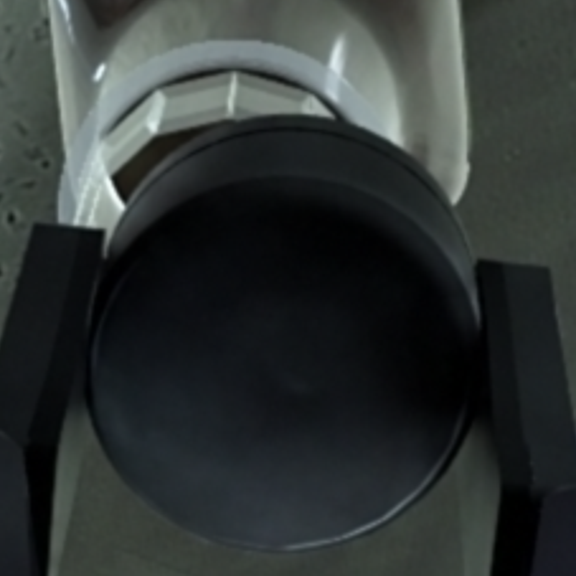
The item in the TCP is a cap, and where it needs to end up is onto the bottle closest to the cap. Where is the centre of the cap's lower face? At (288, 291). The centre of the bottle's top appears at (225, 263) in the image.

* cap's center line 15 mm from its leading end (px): (285, 361)
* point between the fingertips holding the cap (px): (285, 315)
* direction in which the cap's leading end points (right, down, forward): [0.00, -0.19, 0.98]
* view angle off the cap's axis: 25.4 degrees
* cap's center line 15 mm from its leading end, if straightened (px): (285, 348)
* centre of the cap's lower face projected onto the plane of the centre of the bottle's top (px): (288, 280)
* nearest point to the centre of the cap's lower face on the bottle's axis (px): (223, 274)
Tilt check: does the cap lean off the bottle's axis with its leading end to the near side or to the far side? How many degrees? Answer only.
near side, 5.0 degrees
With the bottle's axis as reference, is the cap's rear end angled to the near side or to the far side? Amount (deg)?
far side, 5.0 degrees
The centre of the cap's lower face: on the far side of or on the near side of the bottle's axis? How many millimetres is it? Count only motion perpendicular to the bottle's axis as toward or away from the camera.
far side, 1 mm
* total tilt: 5.0 degrees
